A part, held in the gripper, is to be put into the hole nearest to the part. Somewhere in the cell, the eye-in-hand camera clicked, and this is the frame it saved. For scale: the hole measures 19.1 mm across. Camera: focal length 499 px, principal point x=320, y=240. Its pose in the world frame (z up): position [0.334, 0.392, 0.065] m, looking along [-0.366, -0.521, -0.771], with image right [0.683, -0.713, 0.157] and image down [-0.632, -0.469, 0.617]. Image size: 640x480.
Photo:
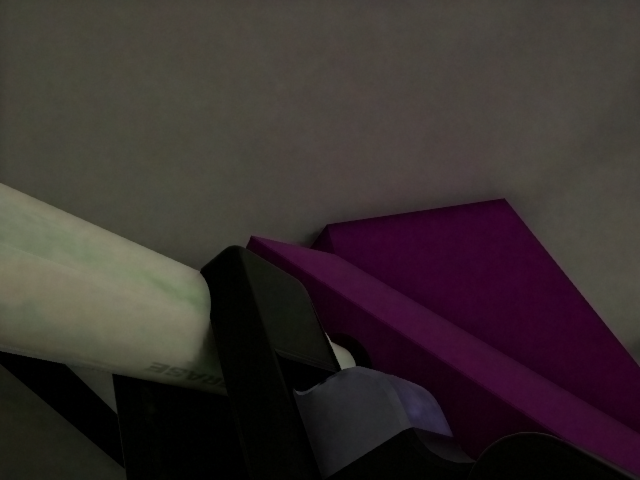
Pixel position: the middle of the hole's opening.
x=337, y=374

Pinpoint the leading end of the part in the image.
x=333, y=374

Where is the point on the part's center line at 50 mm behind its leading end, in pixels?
x=168, y=321

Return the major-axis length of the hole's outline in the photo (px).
84 px

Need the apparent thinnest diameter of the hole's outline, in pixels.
68 px

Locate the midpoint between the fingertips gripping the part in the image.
x=211, y=311

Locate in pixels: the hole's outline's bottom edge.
x=343, y=416

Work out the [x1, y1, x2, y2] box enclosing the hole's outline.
[304, 332, 373, 416]

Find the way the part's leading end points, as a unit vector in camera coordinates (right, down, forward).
[0.53, 0.37, 0.76]

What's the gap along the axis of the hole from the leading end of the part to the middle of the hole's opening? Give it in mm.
2.3 mm

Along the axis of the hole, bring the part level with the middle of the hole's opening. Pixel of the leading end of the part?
x=338, y=374

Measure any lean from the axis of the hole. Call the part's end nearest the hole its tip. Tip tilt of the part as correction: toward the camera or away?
As correction, the tip should be tilted 4° toward the camera.

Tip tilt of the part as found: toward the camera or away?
As found, the tip is tilted 4° away from the camera.

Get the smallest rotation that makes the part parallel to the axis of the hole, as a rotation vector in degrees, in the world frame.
[10, -4, 8]

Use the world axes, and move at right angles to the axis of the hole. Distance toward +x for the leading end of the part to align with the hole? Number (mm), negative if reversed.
-0.3

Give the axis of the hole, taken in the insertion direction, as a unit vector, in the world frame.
[0.00, -0.90, -0.44]

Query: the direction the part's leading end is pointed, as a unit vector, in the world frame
[-0.15, -0.95, -0.28]

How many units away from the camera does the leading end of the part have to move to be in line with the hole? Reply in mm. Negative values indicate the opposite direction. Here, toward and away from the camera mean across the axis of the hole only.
+0.3

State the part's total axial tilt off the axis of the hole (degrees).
13°
